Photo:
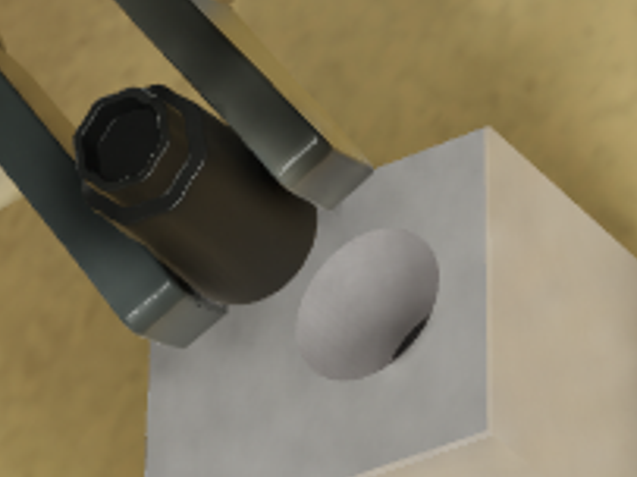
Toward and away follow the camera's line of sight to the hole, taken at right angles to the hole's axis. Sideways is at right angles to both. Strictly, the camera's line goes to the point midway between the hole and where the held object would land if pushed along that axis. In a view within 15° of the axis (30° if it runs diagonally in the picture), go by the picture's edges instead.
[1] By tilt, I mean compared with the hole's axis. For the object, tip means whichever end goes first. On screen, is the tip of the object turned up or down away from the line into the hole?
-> up

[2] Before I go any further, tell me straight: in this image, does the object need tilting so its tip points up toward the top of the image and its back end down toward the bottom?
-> No

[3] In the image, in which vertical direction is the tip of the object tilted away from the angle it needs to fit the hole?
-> Up

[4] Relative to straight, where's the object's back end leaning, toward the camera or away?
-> It's leaning toward the camera.

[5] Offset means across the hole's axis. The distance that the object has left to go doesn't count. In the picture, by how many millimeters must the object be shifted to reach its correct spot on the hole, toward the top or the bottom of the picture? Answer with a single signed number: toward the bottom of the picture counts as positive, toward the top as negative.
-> -2 mm

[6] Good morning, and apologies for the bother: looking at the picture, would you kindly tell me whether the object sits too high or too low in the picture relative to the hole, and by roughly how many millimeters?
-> Too low, by 2 mm

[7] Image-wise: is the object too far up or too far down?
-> Too far down
